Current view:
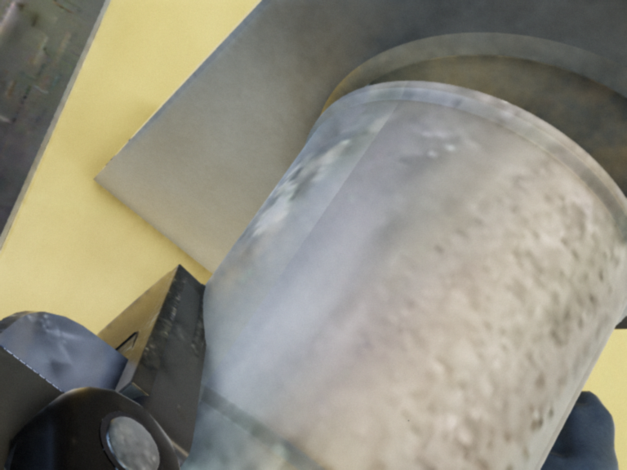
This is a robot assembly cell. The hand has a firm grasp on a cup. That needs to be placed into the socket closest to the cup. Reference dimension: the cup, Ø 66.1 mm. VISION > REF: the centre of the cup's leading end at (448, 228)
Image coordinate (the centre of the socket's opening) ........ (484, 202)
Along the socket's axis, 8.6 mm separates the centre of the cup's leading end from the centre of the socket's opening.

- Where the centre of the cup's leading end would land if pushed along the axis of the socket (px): (462, 195)

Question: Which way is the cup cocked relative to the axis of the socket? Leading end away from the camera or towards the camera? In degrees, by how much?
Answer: Away, 1°

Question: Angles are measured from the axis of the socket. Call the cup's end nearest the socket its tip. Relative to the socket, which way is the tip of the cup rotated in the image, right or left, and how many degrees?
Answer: Right, 8 degrees

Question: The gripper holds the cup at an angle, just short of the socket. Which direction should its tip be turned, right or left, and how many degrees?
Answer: Left, 8 degrees
